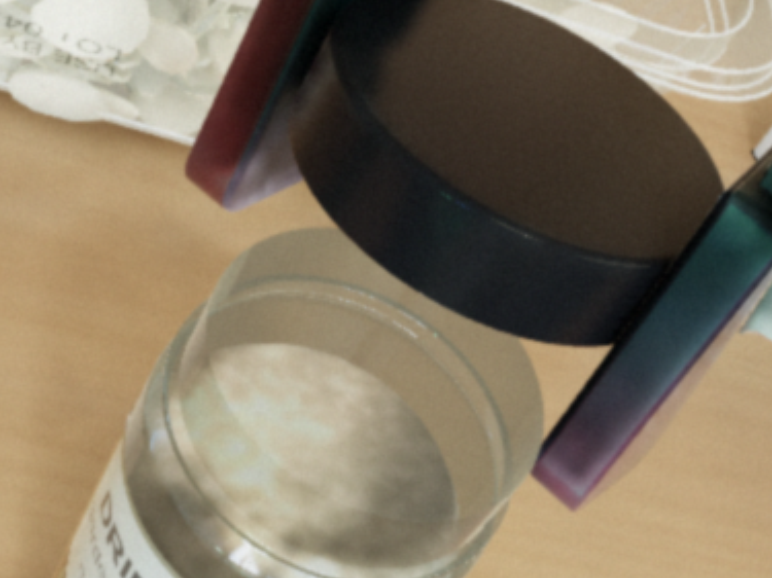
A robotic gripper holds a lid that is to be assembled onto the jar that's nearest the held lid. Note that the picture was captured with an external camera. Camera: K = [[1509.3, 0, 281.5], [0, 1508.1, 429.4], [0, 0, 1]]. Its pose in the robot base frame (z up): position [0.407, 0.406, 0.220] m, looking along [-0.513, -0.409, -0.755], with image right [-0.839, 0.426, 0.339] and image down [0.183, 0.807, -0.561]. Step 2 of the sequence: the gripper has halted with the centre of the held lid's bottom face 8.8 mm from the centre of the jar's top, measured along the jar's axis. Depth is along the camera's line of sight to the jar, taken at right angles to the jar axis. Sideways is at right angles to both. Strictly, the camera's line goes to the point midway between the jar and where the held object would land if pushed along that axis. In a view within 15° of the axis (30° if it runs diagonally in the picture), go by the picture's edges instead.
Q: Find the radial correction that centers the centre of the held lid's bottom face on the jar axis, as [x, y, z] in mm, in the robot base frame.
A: [15.6, 11.9, 0.0]
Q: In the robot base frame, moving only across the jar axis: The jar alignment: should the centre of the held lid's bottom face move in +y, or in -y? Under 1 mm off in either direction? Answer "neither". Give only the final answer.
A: +y
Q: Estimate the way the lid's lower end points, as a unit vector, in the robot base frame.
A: [0.10, 0.11, -0.99]
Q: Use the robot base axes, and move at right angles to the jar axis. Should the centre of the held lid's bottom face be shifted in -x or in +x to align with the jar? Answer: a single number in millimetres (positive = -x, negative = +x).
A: -16
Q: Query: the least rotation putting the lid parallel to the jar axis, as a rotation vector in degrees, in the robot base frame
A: [-6, 5, 0]
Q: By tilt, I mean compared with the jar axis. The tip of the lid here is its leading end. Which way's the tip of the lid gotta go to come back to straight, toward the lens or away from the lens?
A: Away
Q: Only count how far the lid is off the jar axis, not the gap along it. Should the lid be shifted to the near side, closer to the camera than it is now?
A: Yes
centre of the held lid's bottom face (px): (485, 196)
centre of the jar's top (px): (380, 365)
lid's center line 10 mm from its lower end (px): (532, 118)
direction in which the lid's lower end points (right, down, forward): [-0.37, 0.66, 0.65]
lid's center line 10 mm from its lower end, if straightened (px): (530, 126)
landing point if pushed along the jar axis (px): (448, 252)
